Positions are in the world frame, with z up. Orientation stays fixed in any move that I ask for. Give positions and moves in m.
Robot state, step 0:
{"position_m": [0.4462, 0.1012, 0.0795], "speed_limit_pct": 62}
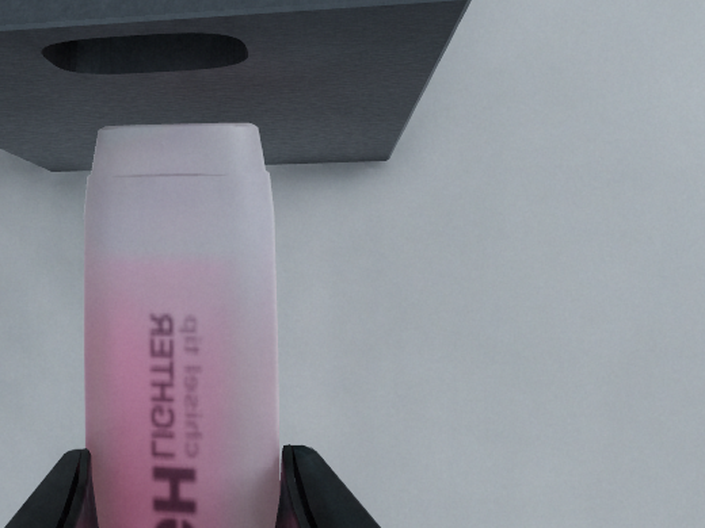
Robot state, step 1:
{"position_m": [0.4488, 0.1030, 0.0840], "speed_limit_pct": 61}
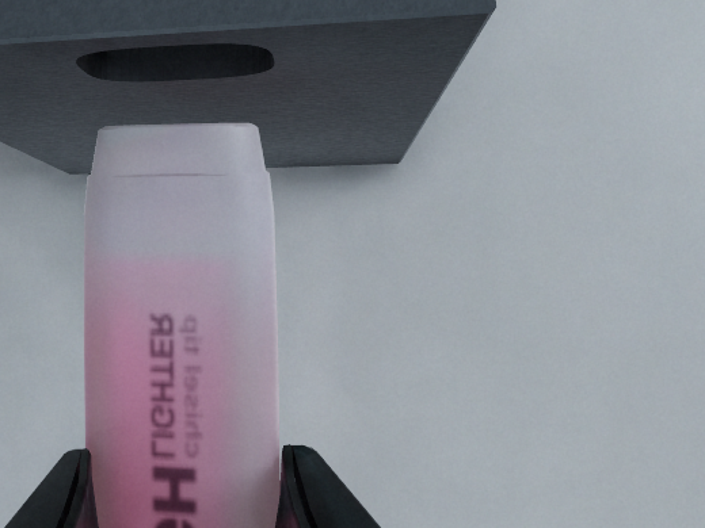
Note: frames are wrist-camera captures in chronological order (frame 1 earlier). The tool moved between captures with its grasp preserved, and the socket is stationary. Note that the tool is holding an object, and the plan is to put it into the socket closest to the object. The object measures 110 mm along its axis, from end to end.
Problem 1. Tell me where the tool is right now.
[0.4488, 0.1030, 0.0840]
